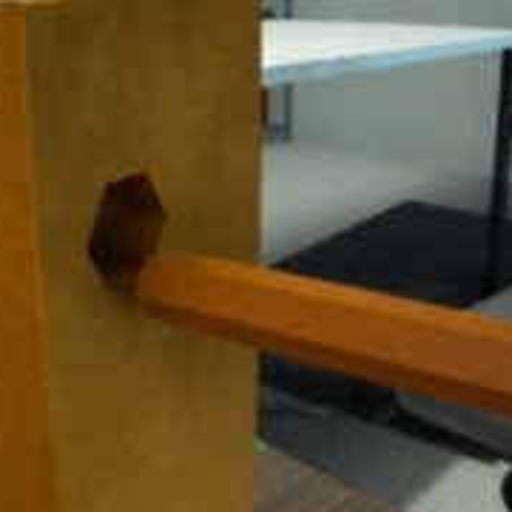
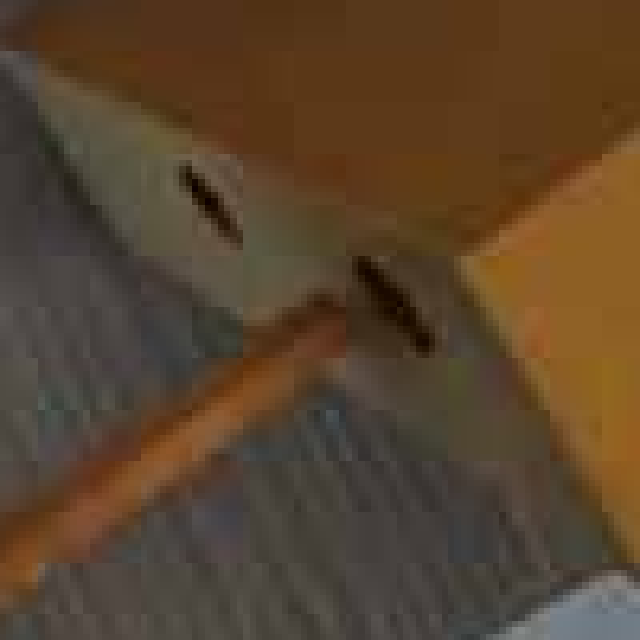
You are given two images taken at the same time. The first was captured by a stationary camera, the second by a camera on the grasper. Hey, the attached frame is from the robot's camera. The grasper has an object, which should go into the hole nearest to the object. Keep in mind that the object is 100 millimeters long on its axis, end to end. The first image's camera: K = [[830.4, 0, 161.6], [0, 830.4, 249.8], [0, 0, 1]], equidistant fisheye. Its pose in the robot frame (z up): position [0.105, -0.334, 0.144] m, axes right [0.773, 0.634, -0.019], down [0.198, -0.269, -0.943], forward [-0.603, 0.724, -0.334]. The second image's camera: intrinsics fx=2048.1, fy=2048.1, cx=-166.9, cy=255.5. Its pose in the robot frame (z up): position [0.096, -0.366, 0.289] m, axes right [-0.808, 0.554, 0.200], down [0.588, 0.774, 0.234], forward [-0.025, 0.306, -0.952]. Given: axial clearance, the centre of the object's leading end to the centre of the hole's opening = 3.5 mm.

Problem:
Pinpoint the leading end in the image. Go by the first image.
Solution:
(154, 281)
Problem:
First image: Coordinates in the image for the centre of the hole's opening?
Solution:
(128, 232)
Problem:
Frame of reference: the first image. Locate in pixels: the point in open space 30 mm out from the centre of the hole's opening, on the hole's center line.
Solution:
(399, 299)
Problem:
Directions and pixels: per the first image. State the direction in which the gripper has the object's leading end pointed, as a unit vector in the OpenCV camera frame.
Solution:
[-0.75, -0.15, 0.64]
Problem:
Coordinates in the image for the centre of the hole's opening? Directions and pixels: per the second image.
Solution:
(393, 305)
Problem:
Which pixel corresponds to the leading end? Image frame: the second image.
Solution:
(342, 313)
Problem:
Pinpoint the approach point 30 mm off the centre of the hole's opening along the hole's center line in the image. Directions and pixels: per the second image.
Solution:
(137, 494)
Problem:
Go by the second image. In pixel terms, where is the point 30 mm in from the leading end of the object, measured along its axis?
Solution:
(92, 497)
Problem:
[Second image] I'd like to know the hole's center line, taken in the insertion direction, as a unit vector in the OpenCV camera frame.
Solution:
[0.81, -0.59, 0.02]
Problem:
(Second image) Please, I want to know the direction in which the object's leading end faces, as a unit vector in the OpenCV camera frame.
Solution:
[0.81, -0.58, 0.08]
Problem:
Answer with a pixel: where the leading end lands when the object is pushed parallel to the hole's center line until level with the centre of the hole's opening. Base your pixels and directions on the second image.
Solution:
(371, 292)
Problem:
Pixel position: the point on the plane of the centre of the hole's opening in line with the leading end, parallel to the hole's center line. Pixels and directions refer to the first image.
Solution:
(128, 274)
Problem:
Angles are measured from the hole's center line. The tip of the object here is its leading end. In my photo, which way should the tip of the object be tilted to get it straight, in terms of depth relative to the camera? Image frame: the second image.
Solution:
Toward the camera
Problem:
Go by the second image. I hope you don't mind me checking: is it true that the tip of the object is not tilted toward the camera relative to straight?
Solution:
Yes
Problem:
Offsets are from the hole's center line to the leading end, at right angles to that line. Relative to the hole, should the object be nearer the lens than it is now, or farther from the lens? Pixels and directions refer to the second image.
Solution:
Nearer
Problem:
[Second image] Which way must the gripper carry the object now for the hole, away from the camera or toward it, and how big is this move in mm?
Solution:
Toward the camera, 3.9 mm.
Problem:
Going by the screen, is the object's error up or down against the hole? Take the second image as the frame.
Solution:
The error is up on the screen.
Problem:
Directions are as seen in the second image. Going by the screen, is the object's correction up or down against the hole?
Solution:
The correction is down on the screen.
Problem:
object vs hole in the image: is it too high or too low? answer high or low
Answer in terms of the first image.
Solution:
low
